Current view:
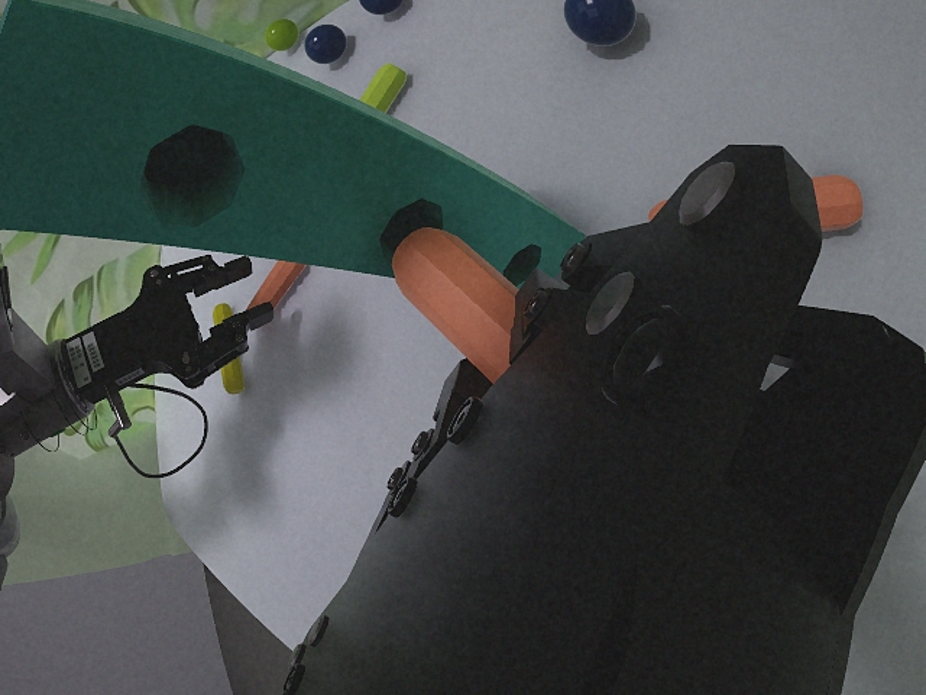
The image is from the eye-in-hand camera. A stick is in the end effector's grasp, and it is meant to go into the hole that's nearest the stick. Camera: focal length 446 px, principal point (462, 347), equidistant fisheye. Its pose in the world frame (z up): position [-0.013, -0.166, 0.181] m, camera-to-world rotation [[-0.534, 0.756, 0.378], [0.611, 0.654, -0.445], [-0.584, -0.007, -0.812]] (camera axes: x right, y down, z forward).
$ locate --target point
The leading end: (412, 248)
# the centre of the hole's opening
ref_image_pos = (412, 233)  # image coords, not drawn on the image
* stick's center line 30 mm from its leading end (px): (496, 326)
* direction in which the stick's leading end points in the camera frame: [-0.69, -0.67, 0.26]
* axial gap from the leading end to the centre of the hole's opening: 7 mm
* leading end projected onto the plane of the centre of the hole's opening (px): (397, 235)

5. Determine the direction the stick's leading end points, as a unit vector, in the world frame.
[-0.04, -0.98, 0.19]

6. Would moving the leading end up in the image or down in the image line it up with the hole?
up

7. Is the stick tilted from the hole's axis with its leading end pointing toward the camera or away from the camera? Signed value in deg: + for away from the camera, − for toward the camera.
-11

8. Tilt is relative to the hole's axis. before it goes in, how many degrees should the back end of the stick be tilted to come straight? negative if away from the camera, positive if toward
+11°

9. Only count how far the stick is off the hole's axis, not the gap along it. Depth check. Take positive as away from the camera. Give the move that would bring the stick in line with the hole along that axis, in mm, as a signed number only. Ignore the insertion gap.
+4

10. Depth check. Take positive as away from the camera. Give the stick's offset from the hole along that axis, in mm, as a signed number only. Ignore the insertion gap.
-4

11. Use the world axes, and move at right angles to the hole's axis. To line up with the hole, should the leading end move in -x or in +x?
-x

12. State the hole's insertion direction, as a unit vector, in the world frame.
[0.00, -1.00, 0.00]
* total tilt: 11°
